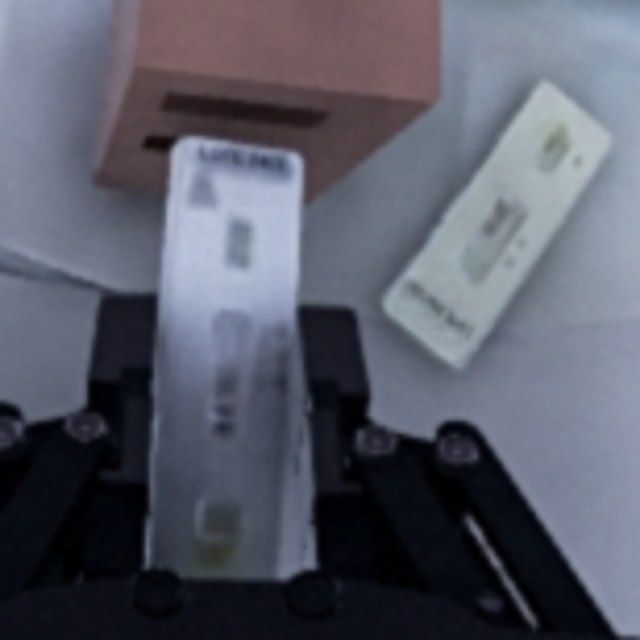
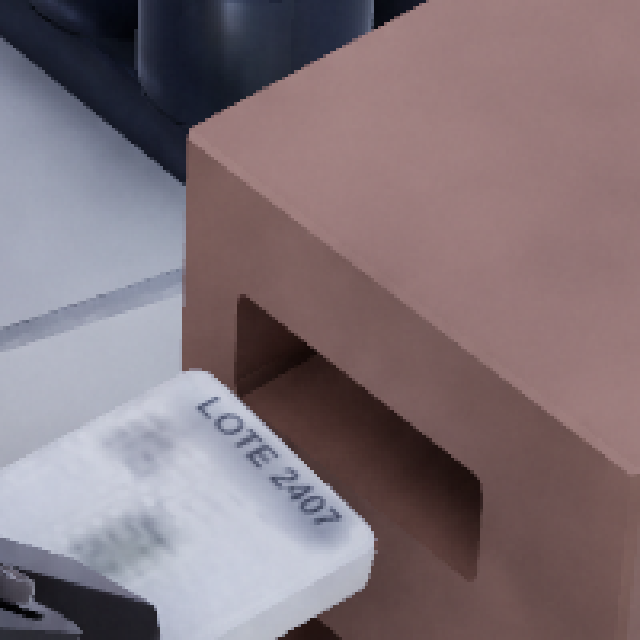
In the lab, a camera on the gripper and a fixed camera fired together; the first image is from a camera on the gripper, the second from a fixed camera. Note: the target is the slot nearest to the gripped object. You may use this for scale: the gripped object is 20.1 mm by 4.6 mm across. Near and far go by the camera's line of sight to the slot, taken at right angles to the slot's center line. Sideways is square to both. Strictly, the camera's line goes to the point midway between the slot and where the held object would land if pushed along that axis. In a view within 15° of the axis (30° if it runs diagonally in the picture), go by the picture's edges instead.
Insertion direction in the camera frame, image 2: [0.76, -0.40, 0.51]
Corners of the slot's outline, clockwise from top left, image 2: (237, 288), (483, 481), (476, 587), (233, 394)
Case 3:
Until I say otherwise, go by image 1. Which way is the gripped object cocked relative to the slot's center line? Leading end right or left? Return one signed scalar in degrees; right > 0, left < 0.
-1
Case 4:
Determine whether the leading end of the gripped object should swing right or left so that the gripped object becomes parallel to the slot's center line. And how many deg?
1° right
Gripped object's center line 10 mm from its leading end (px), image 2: (180, 530)
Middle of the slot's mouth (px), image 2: (355, 436)
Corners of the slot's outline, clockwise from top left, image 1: (166, 91), (332, 111), (315, 128), (158, 110)
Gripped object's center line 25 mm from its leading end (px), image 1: (228, 306)
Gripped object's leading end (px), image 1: (238, 147)
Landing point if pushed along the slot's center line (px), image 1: (241, 110)
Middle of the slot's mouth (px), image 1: (243, 111)
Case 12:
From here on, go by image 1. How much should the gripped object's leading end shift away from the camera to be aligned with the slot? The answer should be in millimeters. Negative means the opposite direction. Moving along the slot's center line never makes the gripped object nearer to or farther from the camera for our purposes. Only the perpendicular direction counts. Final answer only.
0
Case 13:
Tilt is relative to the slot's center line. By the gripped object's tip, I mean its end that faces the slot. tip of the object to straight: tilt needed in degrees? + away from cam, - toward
-2°
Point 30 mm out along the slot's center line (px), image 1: (230, 302)
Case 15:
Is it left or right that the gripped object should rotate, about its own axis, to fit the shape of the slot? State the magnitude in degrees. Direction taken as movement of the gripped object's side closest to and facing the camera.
8° left
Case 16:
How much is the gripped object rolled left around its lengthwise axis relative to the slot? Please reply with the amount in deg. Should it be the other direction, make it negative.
-8
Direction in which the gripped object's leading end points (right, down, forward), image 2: [0.76, -0.37, 0.53]
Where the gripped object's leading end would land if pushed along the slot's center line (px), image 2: (351, 433)
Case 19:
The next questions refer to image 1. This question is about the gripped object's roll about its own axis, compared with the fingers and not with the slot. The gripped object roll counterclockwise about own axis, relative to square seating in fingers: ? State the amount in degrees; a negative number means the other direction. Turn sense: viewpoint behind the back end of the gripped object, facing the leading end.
-15
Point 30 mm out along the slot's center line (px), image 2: (24, 629)
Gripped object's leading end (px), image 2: (289, 470)
